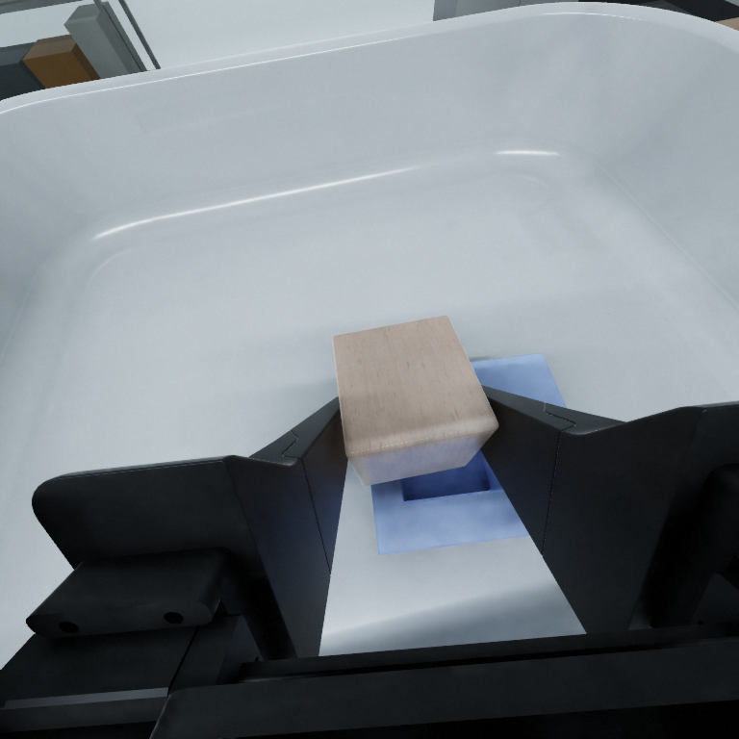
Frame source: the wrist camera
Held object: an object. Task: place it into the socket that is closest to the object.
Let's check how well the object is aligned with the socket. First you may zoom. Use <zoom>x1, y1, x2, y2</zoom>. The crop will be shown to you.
<zoom>260, 250, 580, 570</zoom>
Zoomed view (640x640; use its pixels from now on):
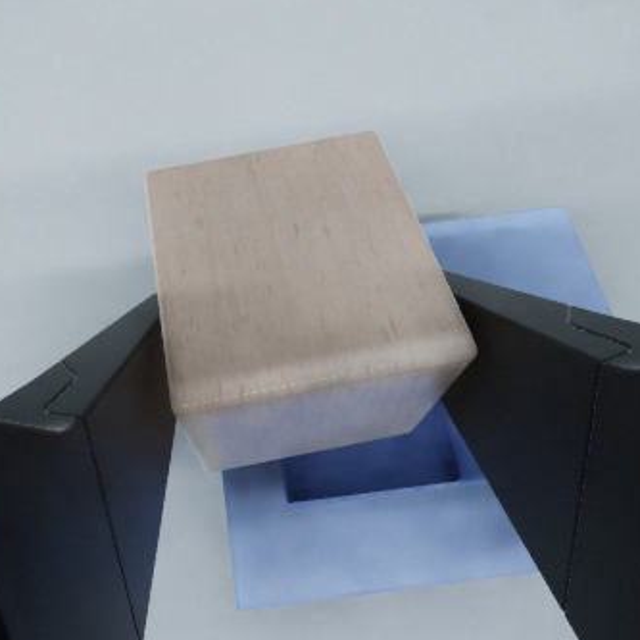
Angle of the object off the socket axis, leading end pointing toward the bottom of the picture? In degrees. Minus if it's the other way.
9
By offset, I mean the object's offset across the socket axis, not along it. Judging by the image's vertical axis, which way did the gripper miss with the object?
Up
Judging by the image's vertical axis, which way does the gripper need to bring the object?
Down
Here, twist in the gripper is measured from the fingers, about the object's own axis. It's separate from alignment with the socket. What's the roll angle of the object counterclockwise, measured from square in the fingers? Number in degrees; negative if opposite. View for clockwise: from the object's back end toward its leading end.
5
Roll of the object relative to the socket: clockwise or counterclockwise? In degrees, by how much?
counterclockwise, 4 deg
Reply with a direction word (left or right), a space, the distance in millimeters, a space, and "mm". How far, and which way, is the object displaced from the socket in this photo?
left 22 mm
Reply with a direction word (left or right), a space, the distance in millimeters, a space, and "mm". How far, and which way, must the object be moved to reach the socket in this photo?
right 22 mm
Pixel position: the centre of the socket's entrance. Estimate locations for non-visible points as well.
[370, 380]
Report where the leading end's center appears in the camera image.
[284, 351]
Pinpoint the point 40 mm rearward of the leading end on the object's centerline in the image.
[288, 264]
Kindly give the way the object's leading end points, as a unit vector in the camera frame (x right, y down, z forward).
[0.08, 0.55, 0.83]
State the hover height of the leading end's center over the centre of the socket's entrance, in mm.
12 mm
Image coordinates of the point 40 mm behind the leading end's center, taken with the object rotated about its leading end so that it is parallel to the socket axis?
[296, 298]
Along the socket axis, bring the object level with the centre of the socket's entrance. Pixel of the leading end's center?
[281, 362]
